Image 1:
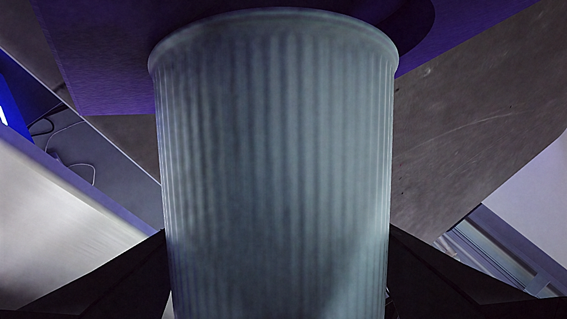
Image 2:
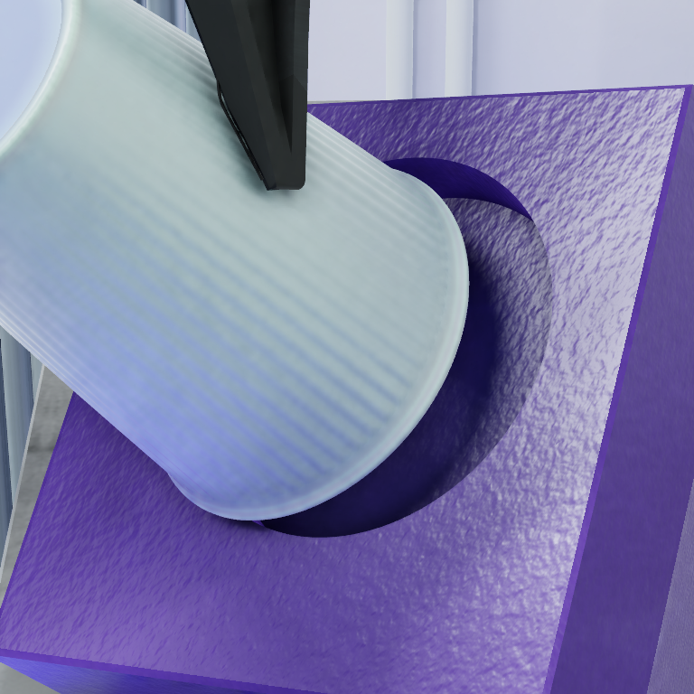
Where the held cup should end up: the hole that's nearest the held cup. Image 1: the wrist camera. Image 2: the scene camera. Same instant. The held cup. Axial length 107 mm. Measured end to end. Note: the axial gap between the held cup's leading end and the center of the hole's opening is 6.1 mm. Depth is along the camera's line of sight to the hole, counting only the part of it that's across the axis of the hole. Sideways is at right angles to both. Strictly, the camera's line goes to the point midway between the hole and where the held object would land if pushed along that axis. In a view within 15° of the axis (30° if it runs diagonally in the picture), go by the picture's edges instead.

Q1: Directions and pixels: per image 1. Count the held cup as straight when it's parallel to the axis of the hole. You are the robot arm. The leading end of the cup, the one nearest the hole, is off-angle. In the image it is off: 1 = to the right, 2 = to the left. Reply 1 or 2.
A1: 1

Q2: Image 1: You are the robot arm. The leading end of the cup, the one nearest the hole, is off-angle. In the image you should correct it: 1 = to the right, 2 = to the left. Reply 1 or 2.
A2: 2
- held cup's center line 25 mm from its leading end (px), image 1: (274, 142)
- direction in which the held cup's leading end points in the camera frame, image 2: [0.58, 0.45, 0.68]
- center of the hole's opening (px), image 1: (299, 52)
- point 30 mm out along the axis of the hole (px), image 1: (311, 136)

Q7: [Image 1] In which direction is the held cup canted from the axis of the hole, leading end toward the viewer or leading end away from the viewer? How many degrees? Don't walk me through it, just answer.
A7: away, 4 deg
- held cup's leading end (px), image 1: (272, 72)

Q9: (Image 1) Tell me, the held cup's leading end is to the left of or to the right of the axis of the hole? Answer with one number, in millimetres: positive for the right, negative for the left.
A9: -10.0
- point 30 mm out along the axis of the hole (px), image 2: (290, 275)
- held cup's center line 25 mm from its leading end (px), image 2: (235, 286)

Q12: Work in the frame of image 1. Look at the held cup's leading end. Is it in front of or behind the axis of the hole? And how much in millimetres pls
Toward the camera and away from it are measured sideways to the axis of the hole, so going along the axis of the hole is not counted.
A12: in front, 1.0 mm

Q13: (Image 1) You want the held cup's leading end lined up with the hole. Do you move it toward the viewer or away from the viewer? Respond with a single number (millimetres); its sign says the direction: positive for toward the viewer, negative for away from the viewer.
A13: -1.0
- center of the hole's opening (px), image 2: (362, 340)
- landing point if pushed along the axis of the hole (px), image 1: (270, 55)
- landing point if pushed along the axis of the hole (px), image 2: (321, 353)
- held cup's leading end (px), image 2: (307, 341)
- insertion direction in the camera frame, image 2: [0.49, 0.44, 0.75]
